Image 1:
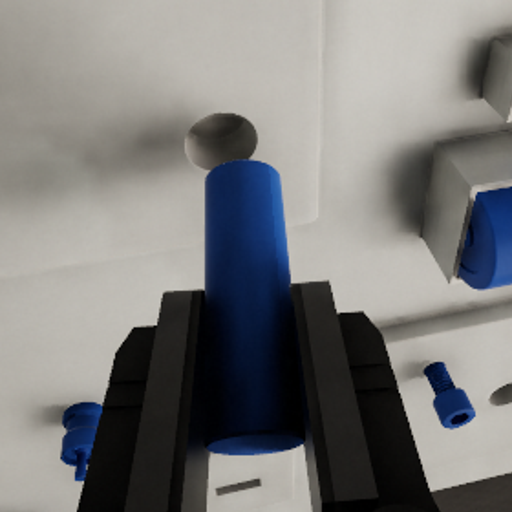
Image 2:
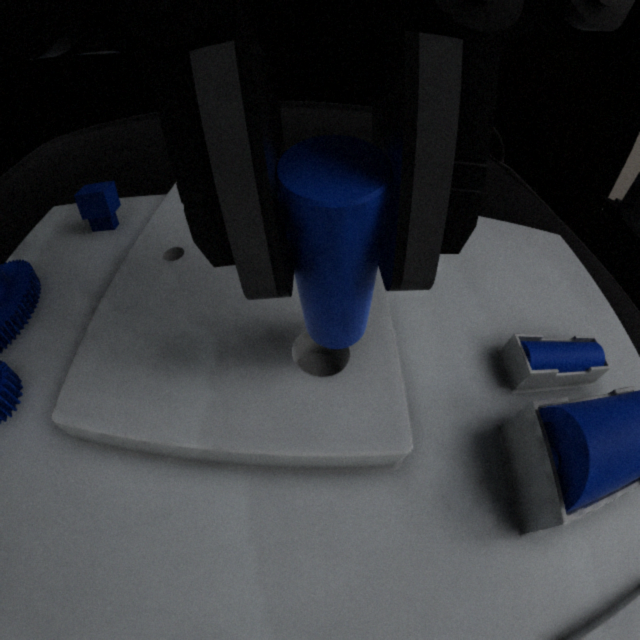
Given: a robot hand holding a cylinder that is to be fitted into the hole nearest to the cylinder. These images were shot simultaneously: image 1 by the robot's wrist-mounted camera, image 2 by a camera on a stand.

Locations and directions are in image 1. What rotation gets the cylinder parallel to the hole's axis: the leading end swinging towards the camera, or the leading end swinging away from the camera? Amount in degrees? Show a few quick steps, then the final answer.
Leading end at [242, 180]
30 mm back along its center line: [249, 321]
If it were straight, that would be at [272, 295]
The difference has a component of 26.0 px away from the camera
At about 3.6 px/mm, that's 26.0 / 3.6 = 7.2 mm
Its rear end leans asin(7.2 / 30) = 14° that way, so its leading end points towards the camera
Answer: 14° away
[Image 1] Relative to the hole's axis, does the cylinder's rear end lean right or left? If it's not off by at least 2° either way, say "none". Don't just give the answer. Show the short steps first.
Leading end at [242, 180]
30 mm back along its center line: [249, 321]
If it were straight, that would be at [272, 295]
The difference has a component of 28.2 px left
At about 5.8 px/mm, that's 28.2 / 5.8 = 4.9 mm
Its rear end leans asin(4.9 / 30) = 9° that way, so its leading end points right
Answer: left
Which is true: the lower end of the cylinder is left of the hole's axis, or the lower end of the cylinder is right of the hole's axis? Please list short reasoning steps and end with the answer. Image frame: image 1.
Leading end at [242, 180], hole at [221, 143]
Gap along the axis ≈ 14.0 mm
Pushed straight in, it lands at [232, 141]
Its miss has a component of 11.6 px right
Scale that way ≈ 4.31 px/mm
Offset = 11.6 / 4.31 = 2.7 mm
Answer: right
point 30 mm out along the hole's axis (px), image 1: [242, 237]
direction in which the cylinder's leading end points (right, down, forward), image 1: [-0.06, -0.75, 0.66]
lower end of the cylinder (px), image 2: [336, 320]
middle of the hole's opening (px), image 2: [321, 351]
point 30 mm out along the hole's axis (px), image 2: [332, 274]
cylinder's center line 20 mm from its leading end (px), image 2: [335, 279]
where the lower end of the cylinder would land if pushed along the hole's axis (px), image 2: [330, 351]
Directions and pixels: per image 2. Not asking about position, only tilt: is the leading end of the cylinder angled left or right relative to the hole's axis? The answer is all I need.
right
